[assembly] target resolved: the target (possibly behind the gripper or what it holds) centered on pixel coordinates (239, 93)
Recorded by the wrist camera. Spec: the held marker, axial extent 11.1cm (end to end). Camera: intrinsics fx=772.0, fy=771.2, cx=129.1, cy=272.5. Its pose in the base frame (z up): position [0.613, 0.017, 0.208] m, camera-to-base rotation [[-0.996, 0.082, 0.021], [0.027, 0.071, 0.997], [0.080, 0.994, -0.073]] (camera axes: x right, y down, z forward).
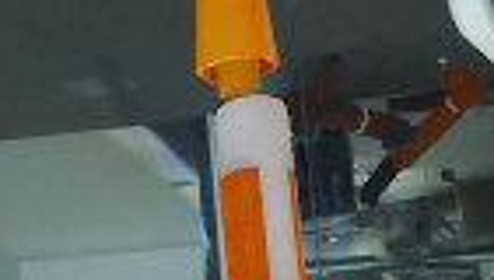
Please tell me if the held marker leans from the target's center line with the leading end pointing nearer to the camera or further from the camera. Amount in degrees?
12° further
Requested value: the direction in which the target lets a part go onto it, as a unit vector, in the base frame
[0.00, 0.00, -1.00]
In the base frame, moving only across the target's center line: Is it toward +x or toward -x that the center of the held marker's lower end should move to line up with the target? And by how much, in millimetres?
2.1 mm +x
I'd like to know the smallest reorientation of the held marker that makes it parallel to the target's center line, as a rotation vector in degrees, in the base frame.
[-12, -2, 0]
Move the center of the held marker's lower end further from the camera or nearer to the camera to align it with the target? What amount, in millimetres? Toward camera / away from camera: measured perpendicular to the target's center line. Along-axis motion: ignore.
Unclear from this view: probably between 10.0 mm nearer and 3.0 mm further. I'd look again from closer, or from another side.
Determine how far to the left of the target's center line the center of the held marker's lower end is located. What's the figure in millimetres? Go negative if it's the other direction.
-2.1
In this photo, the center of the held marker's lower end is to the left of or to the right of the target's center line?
Right
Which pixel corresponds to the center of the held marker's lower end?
(250, 112)
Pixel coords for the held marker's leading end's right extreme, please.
(286, 108)
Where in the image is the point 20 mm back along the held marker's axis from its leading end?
(258, 190)
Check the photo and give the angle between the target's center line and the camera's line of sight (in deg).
74
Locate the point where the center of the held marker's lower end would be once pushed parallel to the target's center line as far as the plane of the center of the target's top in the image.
(248, 92)
